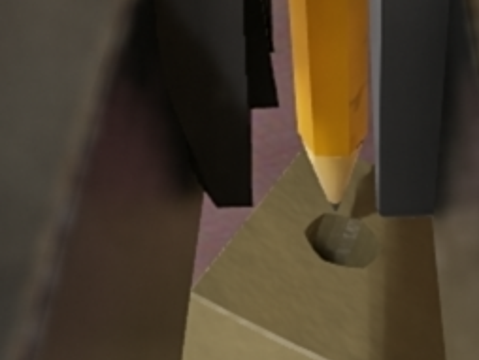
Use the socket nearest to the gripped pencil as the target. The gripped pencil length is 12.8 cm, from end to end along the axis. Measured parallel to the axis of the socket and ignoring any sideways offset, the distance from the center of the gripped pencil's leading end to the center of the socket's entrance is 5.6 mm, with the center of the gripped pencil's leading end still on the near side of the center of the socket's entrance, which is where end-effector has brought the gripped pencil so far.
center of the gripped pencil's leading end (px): x=335, y=209
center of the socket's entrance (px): x=343, y=240
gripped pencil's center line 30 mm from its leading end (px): x=330, y=60
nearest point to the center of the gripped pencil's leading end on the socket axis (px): x=354, y=212
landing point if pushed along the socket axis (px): x=325, y=237

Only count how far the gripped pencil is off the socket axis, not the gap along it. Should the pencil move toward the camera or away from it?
away

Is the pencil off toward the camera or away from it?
toward

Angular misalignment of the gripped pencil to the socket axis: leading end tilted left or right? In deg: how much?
right, 12 degrees

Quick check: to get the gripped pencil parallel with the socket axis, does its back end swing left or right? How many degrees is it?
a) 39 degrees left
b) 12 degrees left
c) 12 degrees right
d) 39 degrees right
c

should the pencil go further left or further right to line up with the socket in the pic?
further right

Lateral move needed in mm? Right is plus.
2 mm

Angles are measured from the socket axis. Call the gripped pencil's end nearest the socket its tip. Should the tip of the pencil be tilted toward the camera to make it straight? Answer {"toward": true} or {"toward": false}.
{"toward": true}
